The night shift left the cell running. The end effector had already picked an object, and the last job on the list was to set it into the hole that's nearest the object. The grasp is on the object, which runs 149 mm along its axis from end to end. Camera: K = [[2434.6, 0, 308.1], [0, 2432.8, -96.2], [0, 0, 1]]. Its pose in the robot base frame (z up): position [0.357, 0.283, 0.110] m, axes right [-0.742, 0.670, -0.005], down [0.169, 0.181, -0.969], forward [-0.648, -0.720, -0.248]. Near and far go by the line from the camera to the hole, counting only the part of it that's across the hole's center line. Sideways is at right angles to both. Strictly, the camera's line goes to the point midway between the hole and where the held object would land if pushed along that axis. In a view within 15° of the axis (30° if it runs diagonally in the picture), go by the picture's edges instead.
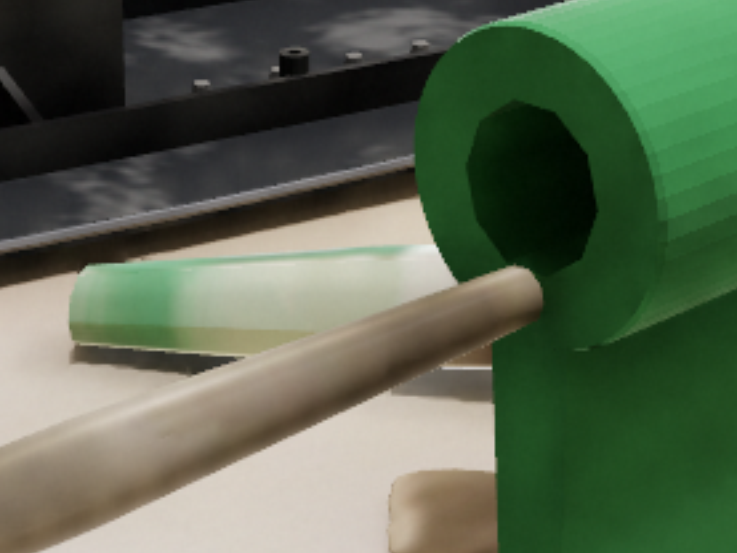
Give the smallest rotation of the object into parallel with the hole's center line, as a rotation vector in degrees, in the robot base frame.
[0, 0, 0]

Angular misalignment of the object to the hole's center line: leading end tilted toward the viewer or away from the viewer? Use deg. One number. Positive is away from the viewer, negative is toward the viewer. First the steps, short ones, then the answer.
If it were straight, the object would be seen about 48° from end-on
It's seen about 47° from end-on
Its tail end leans 48 - 47 = 1° toward the viewer, so its leading end points away from the viewer
So: 1

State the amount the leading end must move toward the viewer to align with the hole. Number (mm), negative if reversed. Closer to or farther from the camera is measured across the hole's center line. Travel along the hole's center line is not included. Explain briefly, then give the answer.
Leading end at (520, 295), hole at (530, 188)
Gap along the axis ≈ 0.5 mm
Pushed straight in, it lands at (526, 293)
Its miss has a component of 41.1 px away from the viewer
Scale that way ≈ 10.47 px/mm
Offset = 41.1 / 10.47 = 3.9 mm
So: 3.9

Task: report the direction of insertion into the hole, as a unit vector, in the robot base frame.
[-1.00, 0.00, 0.00]

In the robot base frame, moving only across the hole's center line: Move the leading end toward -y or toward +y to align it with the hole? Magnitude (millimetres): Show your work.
Move toward the bottom of the picture ≈ -6.2 mm, along [0.00, 0.52, -0.86]
Move away from the viewer ≈ -3.9 mm, along [0.00, -0.86, -0.52]
y: -6.2 × 0.52 + -3.9 × -0.86 = 0.1 mm
So: +y, 0.1 mm

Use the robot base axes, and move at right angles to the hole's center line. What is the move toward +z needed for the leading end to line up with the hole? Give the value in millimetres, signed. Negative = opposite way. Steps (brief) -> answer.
Move toward the bottom of the picture ≈ -6.2 mm, along [0.00, 0.52, -0.86]
Move away from the viewer ≈ -3.9 mm, along [0.00, -0.86, -0.52]
z: -6.2 × -0.86 + -3.9 × -0.52 = 7.4 mm
So: 7.4
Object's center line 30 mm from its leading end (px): (164, 440)
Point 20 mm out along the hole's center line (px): (300, 270)
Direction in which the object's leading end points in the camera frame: [0.74, -0.17, 0.65]
